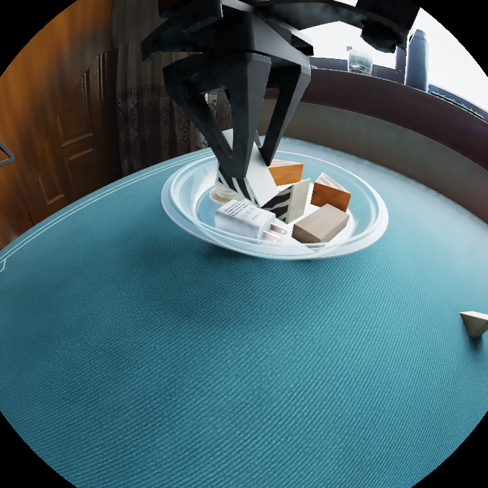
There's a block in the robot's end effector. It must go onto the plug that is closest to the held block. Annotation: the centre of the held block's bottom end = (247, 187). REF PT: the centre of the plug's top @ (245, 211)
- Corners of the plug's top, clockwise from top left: (214, 210), (233, 198), (275, 212), (260, 227)
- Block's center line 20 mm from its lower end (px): (252, 164)
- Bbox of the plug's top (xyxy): [214, 198, 275, 227]
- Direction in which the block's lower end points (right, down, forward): [-0.16, 0.63, 0.76]
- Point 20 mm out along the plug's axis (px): (245, 189)
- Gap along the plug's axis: 21.4 mm
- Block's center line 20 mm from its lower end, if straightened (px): (248, 162)
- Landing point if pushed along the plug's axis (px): (247, 211)

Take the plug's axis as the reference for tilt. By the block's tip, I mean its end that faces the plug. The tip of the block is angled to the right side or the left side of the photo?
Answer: It is angled to the left side.

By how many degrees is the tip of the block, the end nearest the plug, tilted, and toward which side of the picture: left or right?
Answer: 9° to the left

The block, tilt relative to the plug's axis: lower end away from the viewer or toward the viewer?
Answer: Away

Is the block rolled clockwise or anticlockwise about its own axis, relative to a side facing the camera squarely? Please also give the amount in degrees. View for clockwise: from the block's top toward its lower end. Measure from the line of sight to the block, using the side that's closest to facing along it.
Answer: 29° clockwise

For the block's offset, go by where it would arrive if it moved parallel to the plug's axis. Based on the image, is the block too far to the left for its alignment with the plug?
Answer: No

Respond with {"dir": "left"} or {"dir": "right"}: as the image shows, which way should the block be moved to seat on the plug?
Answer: {"dir": "left"}
